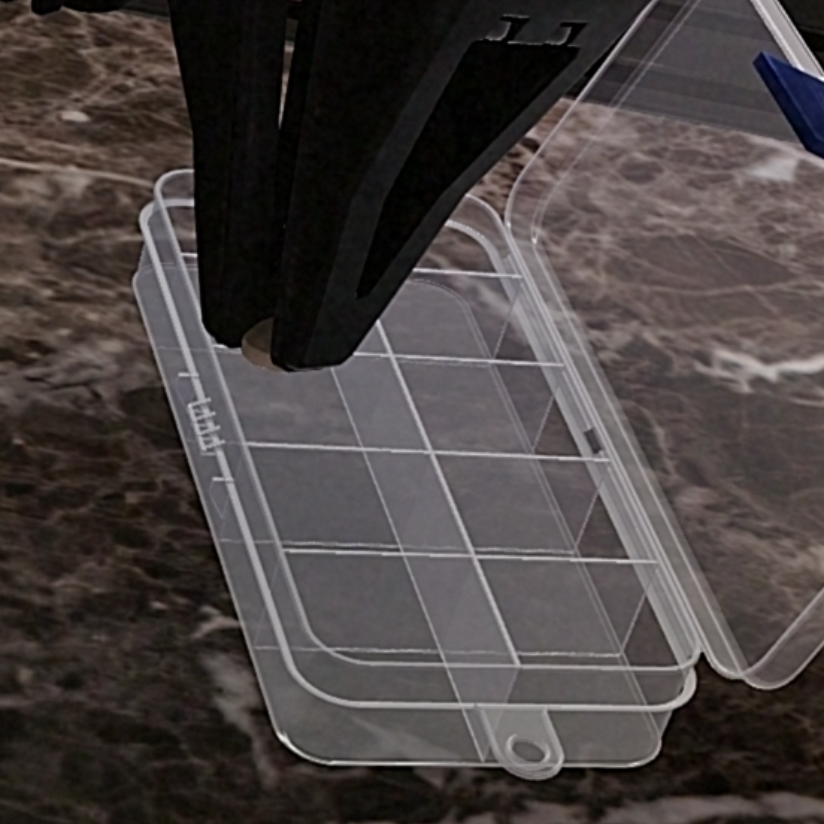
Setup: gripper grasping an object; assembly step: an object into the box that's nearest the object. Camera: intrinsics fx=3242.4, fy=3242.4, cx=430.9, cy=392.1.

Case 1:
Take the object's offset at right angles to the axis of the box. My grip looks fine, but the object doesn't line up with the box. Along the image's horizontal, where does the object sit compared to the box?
To the left of it.

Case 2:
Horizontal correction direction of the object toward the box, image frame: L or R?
R

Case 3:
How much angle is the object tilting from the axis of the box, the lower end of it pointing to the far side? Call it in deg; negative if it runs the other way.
-4

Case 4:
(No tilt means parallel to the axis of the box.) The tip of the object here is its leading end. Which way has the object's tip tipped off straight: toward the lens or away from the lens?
Toward the lens, by 4°.
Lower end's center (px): (277, 360)
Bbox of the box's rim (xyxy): [212, 347, 428, 450]
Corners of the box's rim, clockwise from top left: (212, 347), (390, 357), (428, 450), (245, 442)
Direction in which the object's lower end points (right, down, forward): [-0.13, 0.85, 0.51]
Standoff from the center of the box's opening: 4.8 mm
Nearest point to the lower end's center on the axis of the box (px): (327, 374)
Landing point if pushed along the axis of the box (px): (270, 384)
